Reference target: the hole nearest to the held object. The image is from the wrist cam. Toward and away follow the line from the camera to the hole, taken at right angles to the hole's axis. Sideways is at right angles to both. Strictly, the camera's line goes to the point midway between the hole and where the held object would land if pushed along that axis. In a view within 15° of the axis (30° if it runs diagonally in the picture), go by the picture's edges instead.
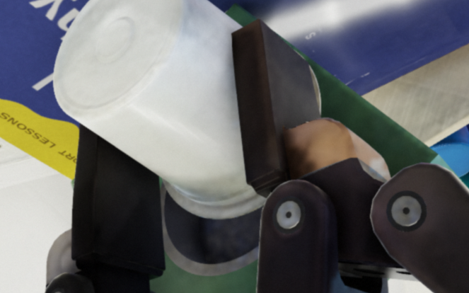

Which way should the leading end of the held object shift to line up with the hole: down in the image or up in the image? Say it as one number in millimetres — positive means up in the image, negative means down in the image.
-10.9
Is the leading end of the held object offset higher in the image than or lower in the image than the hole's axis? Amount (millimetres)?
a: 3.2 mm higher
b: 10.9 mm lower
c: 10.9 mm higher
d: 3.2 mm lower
c
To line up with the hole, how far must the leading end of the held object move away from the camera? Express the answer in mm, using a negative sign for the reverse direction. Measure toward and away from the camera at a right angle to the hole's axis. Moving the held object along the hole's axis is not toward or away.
4.4
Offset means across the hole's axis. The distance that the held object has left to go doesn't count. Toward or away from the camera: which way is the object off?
Toward the camera
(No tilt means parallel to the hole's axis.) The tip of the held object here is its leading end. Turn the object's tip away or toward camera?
toward
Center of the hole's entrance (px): [231, 173]
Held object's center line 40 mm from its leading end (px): [131, 50]
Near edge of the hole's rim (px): [285, 218]
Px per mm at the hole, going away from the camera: 2.3
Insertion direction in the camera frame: [0.62, 0.54, 0.57]
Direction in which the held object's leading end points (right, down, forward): [0.56, 0.45, 0.70]
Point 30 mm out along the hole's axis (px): [157, 120]
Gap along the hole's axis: 13.4 mm
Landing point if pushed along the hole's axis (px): [263, 148]
